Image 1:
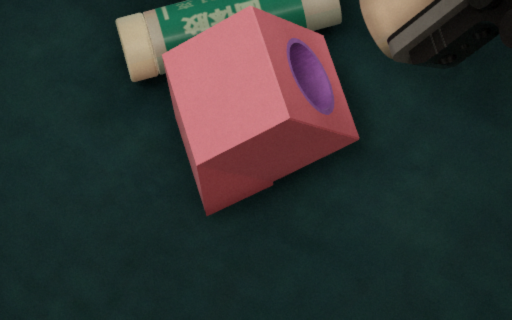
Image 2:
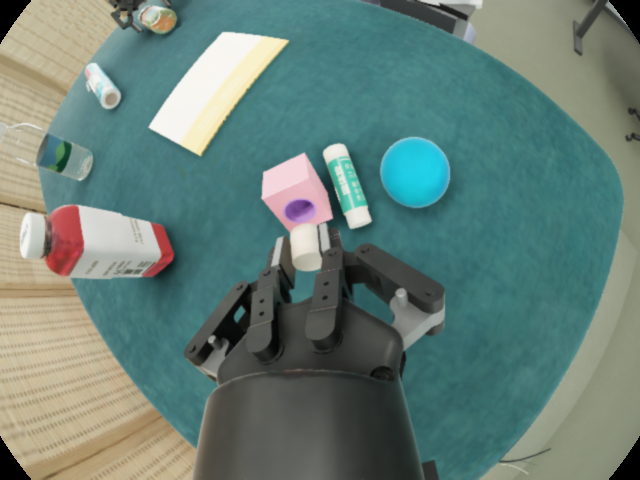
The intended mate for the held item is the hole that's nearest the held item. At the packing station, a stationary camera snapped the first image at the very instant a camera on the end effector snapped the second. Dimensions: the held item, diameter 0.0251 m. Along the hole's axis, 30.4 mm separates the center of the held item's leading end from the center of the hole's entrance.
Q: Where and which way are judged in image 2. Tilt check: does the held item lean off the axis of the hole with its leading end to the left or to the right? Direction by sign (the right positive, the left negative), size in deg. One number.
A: 0

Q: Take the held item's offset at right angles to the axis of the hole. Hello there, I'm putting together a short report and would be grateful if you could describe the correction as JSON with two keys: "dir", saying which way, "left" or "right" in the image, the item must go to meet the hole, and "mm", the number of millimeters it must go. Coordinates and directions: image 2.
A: {"dir": "left", "mm": 3}

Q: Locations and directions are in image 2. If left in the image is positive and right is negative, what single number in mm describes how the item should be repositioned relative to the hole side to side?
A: +3 mm

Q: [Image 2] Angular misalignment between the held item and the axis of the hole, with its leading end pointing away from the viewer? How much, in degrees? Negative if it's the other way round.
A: -2

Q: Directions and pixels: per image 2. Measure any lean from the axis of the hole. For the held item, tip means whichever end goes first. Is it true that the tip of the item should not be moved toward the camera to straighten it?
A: Yes

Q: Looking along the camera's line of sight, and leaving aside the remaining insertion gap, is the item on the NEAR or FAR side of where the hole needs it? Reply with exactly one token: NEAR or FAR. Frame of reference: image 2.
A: NEAR
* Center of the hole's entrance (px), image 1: (310, 76)
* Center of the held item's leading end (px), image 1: (378, 25)
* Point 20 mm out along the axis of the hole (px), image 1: (359, 51)
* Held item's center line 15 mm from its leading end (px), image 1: (417, 6)
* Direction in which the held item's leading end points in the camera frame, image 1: [-0.83, 0.39, 0.40]
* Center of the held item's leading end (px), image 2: (306, 234)
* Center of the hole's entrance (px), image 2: (299, 211)
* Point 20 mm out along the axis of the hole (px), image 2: (301, 228)
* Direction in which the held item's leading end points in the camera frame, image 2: [-0.13, -0.78, 0.61]
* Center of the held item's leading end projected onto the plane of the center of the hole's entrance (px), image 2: (303, 207)
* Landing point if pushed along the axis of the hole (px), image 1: (304, 64)
